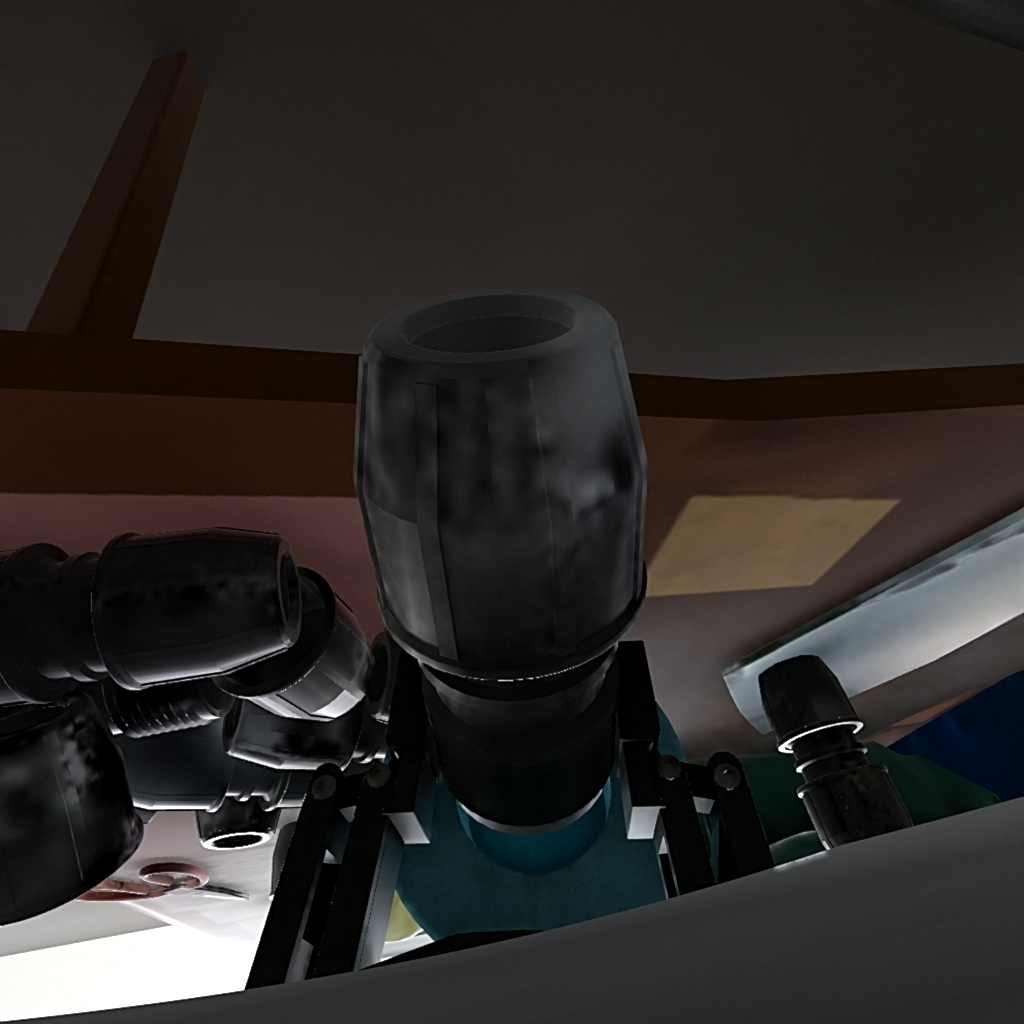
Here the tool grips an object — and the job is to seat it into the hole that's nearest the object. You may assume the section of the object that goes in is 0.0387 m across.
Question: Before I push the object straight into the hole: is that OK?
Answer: Not yet. Tilt the object's back end 19° down in the image, pivoting on its leading end. Move the object 0.6 mm up in the image. Then guide it straight in.
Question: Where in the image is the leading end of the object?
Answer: [527, 755]
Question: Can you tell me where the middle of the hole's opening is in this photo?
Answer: [532, 784]
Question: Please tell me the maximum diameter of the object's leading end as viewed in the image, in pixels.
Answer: 162
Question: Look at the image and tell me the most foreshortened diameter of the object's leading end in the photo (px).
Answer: 143
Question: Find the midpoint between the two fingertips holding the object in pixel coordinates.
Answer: [522, 680]
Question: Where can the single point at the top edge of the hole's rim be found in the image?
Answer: [531, 708]
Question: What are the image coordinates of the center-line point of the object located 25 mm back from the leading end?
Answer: [520, 679]
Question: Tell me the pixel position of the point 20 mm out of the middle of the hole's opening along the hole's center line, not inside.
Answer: [528, 763]
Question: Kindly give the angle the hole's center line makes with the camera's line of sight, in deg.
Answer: 14
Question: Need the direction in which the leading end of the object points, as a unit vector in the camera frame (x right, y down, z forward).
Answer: [0.07, 0.83, 0.56]
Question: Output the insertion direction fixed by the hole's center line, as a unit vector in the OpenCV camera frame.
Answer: [0.07, 0.60, 0.80]
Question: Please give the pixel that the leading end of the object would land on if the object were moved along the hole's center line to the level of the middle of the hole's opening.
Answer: [532, 787]
